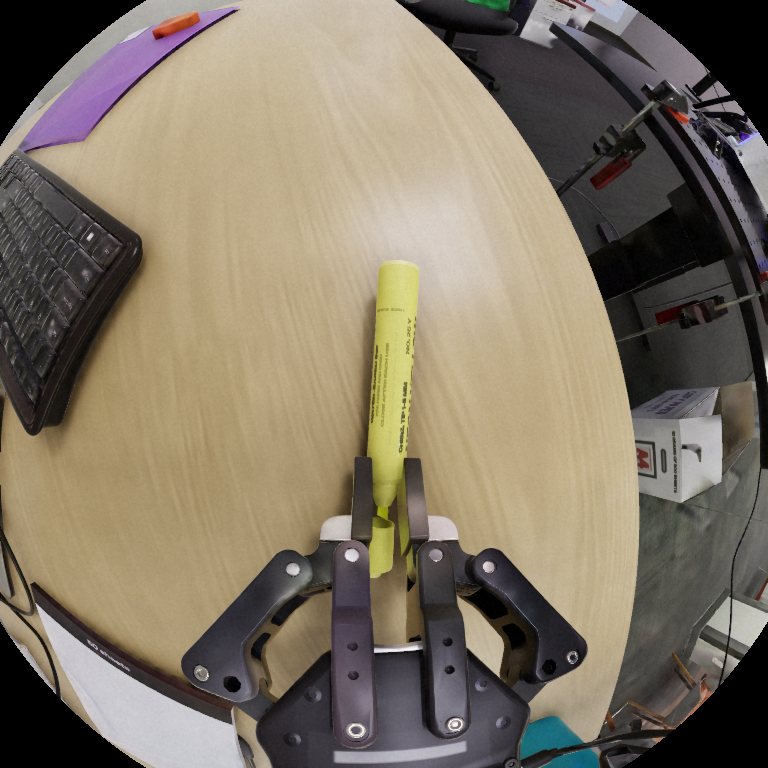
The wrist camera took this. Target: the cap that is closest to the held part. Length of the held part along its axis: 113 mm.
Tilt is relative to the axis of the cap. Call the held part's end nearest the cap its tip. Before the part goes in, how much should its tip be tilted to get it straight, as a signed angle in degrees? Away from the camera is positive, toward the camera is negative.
-6°
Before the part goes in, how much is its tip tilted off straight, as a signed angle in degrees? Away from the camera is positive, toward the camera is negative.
+6°
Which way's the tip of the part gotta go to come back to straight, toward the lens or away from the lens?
Toward
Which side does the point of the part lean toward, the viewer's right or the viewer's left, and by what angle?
The viewer's right, 3°
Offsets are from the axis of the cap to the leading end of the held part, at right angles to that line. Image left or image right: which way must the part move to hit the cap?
Image left
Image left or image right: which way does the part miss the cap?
Image right
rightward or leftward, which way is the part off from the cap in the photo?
rightward
